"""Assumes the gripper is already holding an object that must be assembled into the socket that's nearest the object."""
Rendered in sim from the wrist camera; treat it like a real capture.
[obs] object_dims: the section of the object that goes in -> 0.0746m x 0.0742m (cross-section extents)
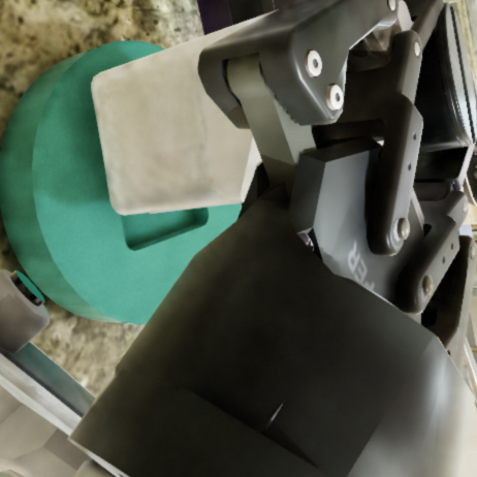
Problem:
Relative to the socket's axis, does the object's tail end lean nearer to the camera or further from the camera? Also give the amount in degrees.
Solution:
Further, 0.6°
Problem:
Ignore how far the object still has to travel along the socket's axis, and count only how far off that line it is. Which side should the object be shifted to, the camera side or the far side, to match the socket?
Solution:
The far side, 19.0 mm.
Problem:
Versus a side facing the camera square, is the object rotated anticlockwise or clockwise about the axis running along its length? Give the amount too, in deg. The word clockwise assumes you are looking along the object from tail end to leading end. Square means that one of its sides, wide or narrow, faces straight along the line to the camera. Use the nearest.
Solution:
Clockwise, 5.4°
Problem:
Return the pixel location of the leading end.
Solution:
[149, 141]
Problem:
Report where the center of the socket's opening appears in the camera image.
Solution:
[163, 177]
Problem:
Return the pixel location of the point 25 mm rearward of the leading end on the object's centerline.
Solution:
[182, 134]
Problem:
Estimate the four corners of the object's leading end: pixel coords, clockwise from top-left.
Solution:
[86, 76], [180, 82], [199, 194], [110, 216]
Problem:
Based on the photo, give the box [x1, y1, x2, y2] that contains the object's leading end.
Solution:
[86, 76, 199, 216]
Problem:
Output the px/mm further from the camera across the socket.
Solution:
1.1
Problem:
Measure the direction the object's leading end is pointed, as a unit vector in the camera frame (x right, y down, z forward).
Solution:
[-0.84, 0.15, 0.52]
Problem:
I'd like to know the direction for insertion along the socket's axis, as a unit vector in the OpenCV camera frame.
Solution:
[-0.84, 0.13, 0.53]
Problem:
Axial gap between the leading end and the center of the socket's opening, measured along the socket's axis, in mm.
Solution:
12.6 mm
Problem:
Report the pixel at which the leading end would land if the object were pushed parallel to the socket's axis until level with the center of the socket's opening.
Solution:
[134, 144]
